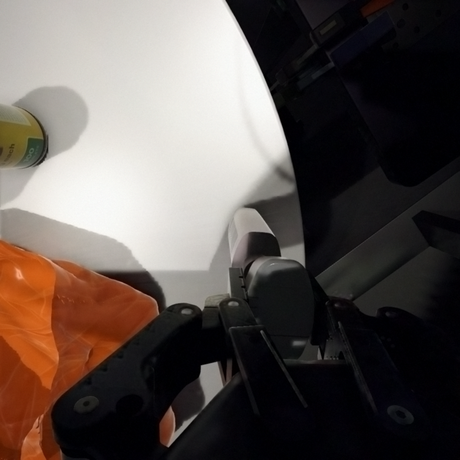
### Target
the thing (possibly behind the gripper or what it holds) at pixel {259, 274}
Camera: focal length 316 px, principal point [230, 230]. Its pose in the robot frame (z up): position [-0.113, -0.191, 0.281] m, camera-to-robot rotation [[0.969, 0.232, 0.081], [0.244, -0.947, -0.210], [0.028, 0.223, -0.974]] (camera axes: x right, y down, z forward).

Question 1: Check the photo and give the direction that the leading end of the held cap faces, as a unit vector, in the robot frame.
[0.03, -0.23, -0.97]
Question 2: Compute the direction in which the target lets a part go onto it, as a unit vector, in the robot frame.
[0.00, 0.00, -1.00]
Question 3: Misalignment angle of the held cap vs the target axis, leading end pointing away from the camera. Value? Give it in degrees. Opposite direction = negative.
12.3
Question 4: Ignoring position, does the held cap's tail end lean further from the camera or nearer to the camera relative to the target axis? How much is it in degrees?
12.3° nearer
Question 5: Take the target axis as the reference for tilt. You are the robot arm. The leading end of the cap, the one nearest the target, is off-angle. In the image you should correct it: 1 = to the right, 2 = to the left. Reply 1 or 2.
1
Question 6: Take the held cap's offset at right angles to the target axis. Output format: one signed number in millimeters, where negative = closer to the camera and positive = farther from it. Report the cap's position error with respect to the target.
4.1
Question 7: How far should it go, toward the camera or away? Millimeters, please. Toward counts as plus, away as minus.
+4.1 mm
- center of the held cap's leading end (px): [271, 301]
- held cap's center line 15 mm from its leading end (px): [277, 308]
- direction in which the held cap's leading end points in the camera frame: [-0.06, 0.01, 1.00]
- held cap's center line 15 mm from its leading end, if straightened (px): [276, 316]
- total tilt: 13.7°
